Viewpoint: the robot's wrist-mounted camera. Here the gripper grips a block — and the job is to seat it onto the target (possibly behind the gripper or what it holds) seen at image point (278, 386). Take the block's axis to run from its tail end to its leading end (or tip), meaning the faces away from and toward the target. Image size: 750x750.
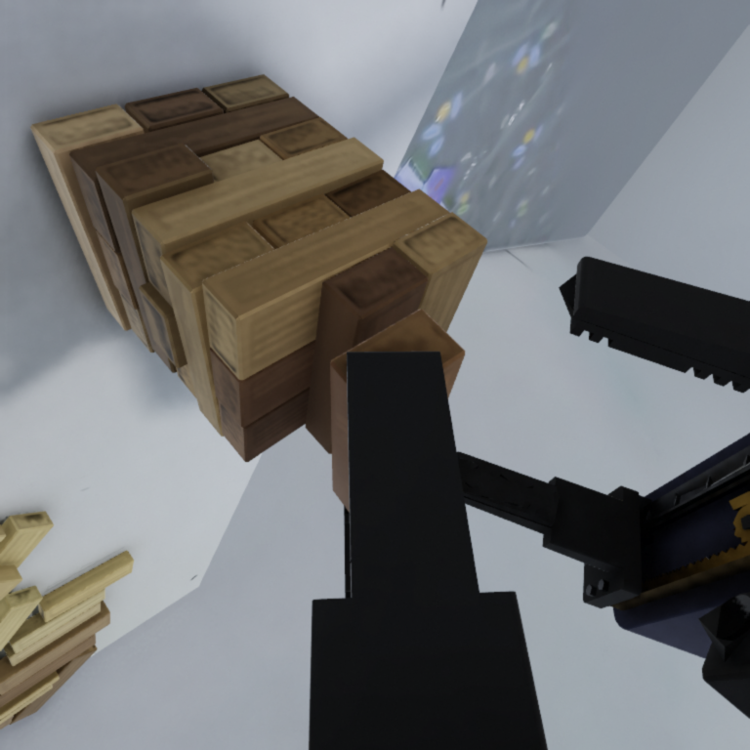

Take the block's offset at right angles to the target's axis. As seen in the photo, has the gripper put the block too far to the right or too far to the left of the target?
It has put it too far to the right.
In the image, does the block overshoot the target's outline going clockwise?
No.
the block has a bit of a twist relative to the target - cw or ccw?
ccw
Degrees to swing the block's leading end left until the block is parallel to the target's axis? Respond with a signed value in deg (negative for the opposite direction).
4
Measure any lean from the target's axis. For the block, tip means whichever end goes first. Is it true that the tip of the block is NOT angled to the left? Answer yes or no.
yes
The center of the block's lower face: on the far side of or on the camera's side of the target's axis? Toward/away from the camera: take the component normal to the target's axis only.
camera's side
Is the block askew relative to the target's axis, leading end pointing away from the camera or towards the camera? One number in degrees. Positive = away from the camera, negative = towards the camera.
4
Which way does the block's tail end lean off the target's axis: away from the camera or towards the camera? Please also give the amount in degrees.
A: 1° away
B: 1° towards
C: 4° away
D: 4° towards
D
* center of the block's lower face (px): [367, 415]
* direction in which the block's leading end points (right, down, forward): [-0.61, -0.69, 0.39]
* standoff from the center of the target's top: 23.0 mm
